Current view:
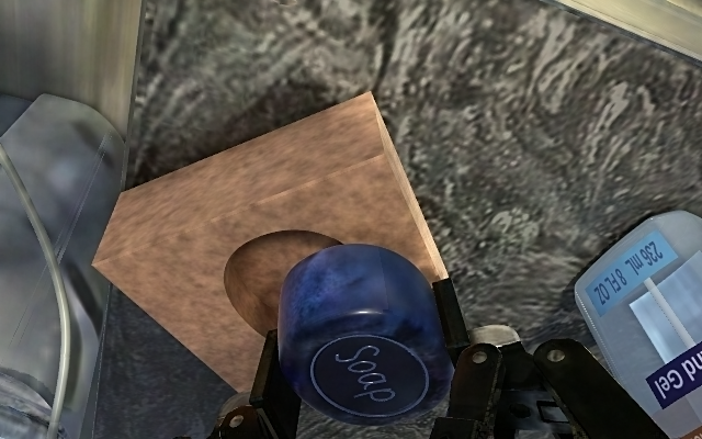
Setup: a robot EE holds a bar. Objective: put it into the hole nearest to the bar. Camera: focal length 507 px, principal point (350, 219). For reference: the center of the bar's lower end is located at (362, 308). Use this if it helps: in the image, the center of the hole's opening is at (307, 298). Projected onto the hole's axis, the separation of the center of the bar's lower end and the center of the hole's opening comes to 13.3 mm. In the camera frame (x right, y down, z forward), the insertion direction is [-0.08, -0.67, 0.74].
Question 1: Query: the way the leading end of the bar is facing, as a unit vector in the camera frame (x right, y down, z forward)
[-0.09, -0.67, 0.74]

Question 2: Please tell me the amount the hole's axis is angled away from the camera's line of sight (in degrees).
51

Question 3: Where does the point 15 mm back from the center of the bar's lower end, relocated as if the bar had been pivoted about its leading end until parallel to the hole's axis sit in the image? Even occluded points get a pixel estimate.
(366, 343)

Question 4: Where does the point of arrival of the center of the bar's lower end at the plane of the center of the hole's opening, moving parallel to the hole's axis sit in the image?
(359, 281)

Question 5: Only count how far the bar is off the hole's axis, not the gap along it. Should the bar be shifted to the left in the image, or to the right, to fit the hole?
It should be shifted to the left.

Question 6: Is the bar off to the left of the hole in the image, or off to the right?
It's off to the right.

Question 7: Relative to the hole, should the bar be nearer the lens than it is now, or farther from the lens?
Farther

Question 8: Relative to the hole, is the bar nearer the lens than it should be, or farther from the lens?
Nearer

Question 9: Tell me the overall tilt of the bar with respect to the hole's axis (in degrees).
0
